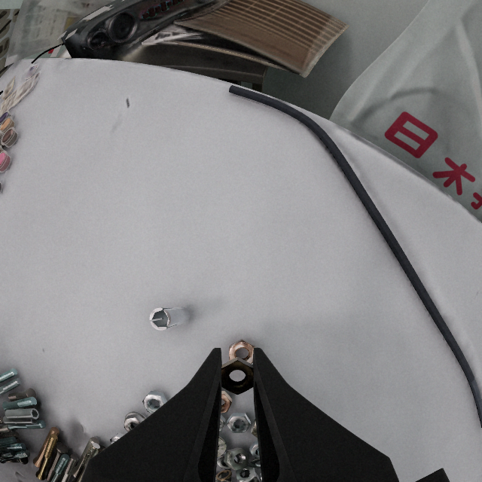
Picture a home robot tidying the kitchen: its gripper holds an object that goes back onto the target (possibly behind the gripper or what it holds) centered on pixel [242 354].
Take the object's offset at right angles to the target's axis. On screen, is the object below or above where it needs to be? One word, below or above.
below
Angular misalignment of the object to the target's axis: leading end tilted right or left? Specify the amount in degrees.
0°
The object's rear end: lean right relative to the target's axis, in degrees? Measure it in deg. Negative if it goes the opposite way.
0
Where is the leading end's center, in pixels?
(237, 373)
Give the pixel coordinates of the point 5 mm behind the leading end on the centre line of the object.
(237, 376)
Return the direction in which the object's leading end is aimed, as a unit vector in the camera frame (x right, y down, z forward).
[-0.02, 0.22, 0.97]
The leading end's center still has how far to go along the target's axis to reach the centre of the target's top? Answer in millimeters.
Unclear when looking along the axis: roughly 33 to 49 mm. A look from the side would settle it.
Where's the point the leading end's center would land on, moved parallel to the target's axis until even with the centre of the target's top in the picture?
(237, 357)
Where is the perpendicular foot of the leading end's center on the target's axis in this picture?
(244, 369)
